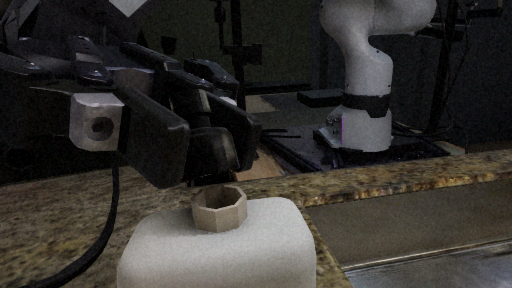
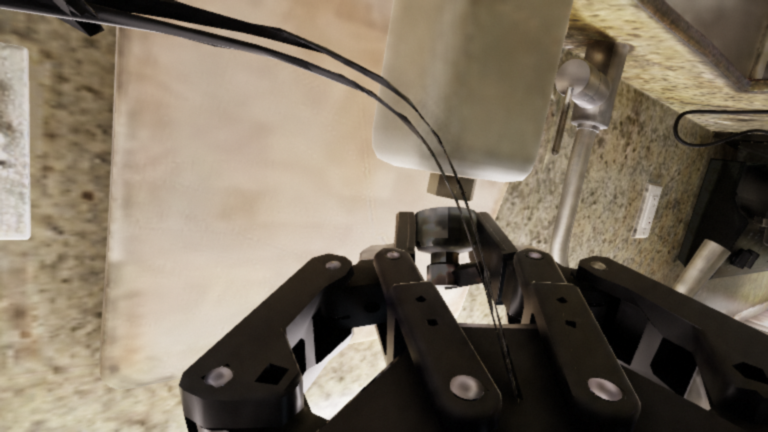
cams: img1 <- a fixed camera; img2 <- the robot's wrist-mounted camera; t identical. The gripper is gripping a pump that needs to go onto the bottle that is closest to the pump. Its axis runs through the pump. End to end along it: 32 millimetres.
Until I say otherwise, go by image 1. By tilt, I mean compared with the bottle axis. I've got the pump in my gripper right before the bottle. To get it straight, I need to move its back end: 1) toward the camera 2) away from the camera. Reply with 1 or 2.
1
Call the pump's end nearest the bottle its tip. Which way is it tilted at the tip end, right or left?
right
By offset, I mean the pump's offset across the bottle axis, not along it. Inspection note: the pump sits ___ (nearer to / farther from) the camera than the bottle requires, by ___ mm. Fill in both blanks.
Farther from, 2.3 mm
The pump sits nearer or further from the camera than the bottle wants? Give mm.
Further, 2.3 mm.
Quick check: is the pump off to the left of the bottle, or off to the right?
It's off to the left.
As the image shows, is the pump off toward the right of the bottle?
No
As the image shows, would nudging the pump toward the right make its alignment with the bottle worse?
No
